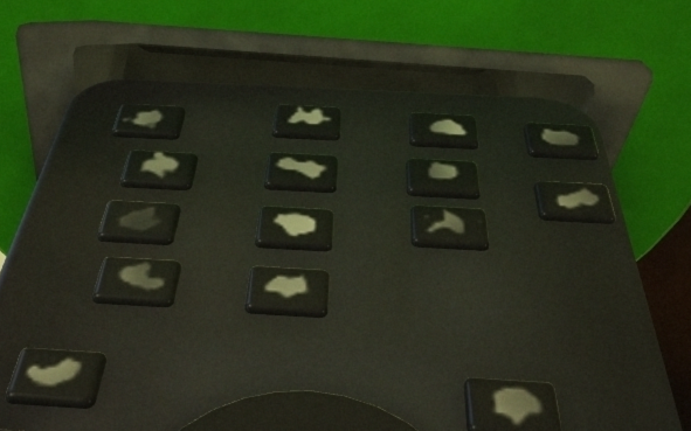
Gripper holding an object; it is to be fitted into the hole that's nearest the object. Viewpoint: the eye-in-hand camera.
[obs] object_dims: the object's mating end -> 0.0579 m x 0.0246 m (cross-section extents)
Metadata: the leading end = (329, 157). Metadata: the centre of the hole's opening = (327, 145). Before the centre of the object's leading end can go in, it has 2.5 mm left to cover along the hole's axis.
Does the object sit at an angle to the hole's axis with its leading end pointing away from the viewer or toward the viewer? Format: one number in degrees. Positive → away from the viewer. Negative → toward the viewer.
1
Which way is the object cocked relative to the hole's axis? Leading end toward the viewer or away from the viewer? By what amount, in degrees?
1° away
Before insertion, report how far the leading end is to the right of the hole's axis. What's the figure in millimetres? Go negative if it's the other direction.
0.2
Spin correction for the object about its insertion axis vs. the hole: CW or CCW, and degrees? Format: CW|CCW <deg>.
CW 5
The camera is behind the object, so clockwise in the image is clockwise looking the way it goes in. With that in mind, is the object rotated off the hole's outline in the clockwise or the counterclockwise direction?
It's rotated off in the counterclockwise direction.
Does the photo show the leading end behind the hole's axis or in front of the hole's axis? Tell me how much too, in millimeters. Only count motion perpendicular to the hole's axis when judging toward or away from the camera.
0.2 mm in front
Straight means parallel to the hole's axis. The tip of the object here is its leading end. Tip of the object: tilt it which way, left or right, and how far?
4° to the left
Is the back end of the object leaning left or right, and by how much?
Left, 4°
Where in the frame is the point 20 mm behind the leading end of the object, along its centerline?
(321, 286)
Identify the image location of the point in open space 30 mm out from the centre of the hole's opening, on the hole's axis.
(334, 351)
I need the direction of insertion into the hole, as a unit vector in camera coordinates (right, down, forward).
[0.00, -0.68, 0.73]
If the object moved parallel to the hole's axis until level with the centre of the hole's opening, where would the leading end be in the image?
(328, 143)
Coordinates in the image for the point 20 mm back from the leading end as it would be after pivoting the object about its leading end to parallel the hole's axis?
(334, 289)
